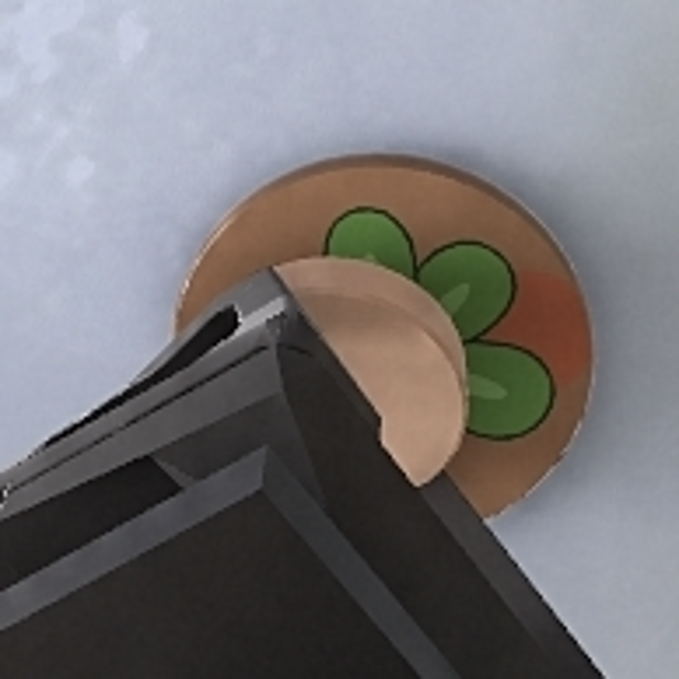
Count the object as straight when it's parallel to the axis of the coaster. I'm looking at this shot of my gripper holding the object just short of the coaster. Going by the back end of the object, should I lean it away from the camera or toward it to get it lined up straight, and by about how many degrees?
Toward the camera, 7°
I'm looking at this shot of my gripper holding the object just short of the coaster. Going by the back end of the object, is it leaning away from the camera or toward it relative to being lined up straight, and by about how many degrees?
Away from the camera, 7°
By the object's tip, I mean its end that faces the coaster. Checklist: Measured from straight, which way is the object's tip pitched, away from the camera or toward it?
The tip is pitched 7° toward the camera.
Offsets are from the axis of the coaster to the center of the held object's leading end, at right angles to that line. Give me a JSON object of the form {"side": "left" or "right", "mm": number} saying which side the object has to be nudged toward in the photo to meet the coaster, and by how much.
{"side": "right", "mm": 10}
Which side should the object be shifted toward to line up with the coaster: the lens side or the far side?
the far side
